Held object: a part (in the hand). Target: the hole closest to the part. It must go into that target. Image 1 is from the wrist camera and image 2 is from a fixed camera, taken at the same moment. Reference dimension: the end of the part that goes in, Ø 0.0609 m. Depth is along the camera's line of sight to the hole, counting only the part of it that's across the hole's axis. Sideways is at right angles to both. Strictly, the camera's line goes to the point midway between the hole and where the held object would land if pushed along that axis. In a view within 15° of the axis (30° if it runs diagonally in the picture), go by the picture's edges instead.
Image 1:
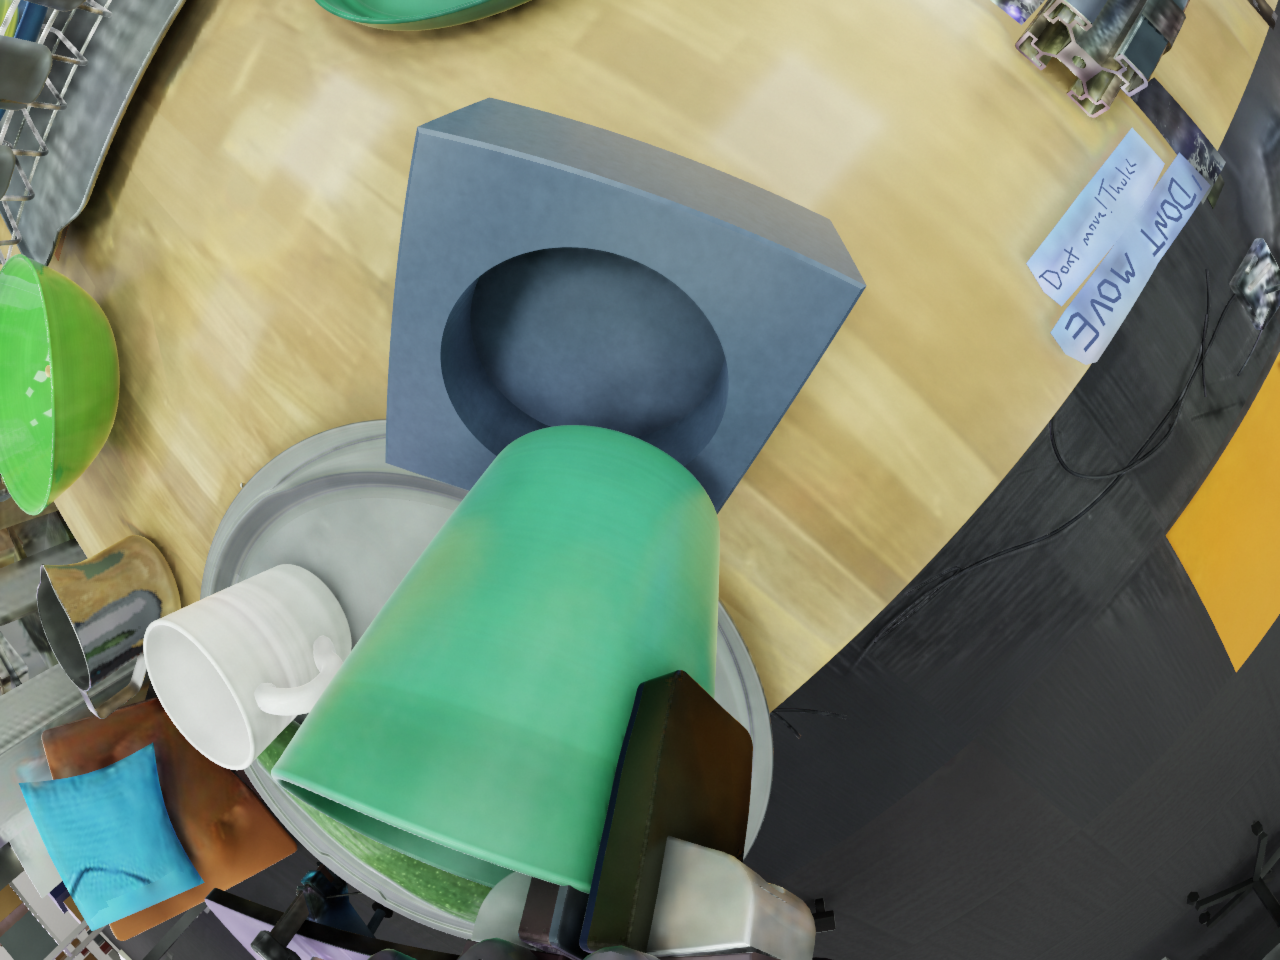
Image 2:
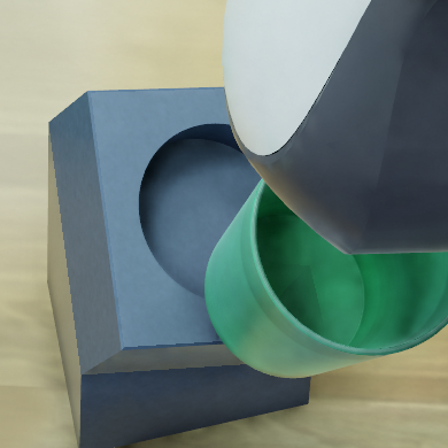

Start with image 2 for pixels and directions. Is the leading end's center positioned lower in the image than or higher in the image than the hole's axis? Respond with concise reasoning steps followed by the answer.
Leading end at x=286, y=294, hole at x=225, y=212
Gap along the axis ≈ 6.4 mm
Pushed straight in, it lands at x=278, y=298
Its miss has a component of 100.7 px down in the image
Scale that way ≈ 3.0 px/mm
Offset = 100.7 / 3.0 = 33.6 mm
Answer: lower
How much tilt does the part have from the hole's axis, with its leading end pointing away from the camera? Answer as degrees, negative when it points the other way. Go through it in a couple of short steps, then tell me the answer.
If it were straight, the part would be seen about 27° from end-on
It's seen about 21° from end-on
Its back end leans 27 - 21 = 6° closer to the camera, so its leading end points farther from the camera
Answer: 6
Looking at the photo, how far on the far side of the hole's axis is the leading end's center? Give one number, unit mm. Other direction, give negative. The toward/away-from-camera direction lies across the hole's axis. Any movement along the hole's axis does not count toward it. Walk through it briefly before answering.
Image 2: leading end at x=286, y=294, hole at x=225, y=212
Image 1: leading end at x=601, y=517, hole at x=579, y=385
Let g be the gap along the axis, d the offset away from image 2's camera, and s the offset downward in image 2
s ≈ 33.5 mm
In image 2 it looks 2.0 mm out along the axis: 0.45 g + 0.89 d - 0.03 s = 2.0
In image 1 it looks 28.0 mm out along the axis: 0.6 g - 0.34 d + 0.72 s = 28.0
Solving: g = 6.5 mm, d = 0.1 mm
Answer: 0.1
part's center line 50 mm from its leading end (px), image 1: x=534, y=704
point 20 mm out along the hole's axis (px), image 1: x=558, y=448
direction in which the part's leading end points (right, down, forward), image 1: [0.21, -0.67, 0.71]
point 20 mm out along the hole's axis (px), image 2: x=248, y=197
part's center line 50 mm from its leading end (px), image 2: x=331, y=261
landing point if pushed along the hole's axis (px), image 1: x=605, y=497
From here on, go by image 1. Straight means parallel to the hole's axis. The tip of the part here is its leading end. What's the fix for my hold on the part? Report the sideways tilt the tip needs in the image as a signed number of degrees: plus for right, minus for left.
-6°
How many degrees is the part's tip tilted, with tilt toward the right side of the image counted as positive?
6°
